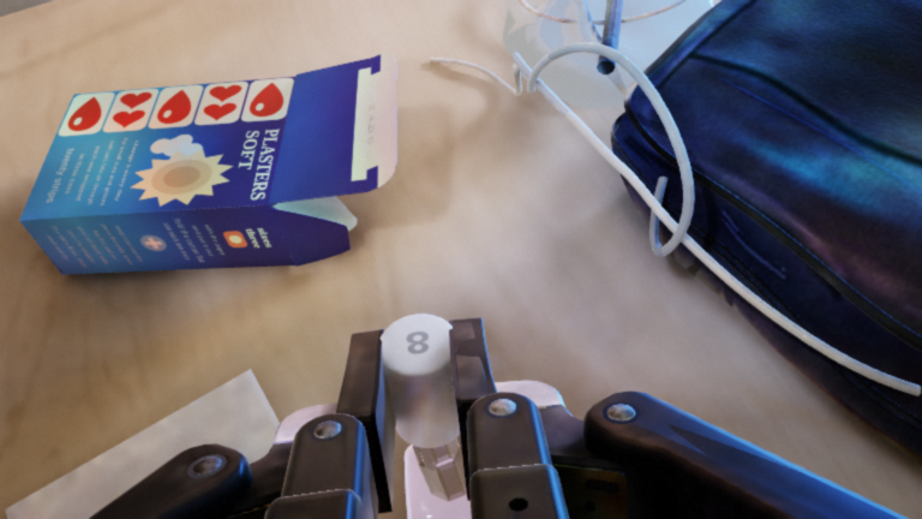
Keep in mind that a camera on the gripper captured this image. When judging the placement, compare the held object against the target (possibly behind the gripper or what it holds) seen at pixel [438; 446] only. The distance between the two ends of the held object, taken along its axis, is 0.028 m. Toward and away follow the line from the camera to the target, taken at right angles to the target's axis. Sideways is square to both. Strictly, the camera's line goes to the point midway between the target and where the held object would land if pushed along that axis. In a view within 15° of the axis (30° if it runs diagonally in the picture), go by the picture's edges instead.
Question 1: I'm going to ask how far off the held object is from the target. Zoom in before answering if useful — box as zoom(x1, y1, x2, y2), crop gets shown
zoom(350, 300, 540, 490)
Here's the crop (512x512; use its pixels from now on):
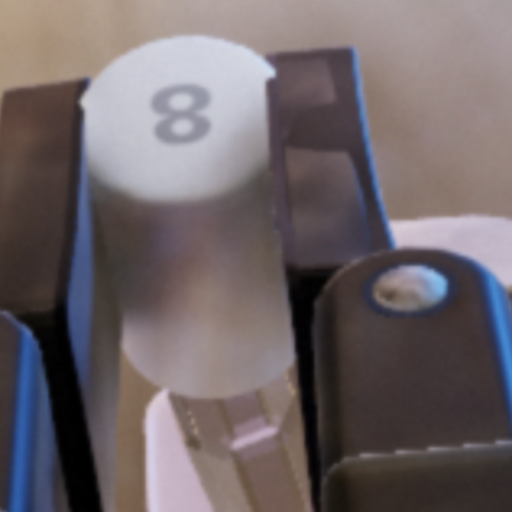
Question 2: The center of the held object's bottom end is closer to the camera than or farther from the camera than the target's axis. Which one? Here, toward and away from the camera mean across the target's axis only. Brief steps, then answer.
Bottom at [216, 311], target at [237, 393]
Gap along the axis ≈ 15.8 mm
Pushed straight on, it lands at [240, 376]
Its miss has a component of 15.0 px farther from the camera
Scale that way ≈ 10.03 px/mm
Offset = 15.0 / 10.03 = 1.5 mm
Answer: Farther
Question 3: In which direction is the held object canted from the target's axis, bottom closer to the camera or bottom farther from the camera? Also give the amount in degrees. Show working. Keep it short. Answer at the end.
Bottom at [216, 311]
20 mm back along its center line: [191, 172]
If it were straight, that would be at [181, 213]
The difference has a component of 36.8 px farther from the camera
At about 11.06 px/mm, that's 36.8 / 11.06 = 3.3 mm
Its tail end leans asin(3.3 / 20) = 9° that way, so its bottom points closer to the camera
Answer: 9° closer
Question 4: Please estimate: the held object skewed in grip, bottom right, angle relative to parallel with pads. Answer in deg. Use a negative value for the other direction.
0
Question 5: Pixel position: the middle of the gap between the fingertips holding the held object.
[194, 170]
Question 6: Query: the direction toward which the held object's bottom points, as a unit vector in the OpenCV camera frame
[0.07, 0.71, 0.70]
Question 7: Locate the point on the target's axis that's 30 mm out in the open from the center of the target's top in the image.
[188, 263]
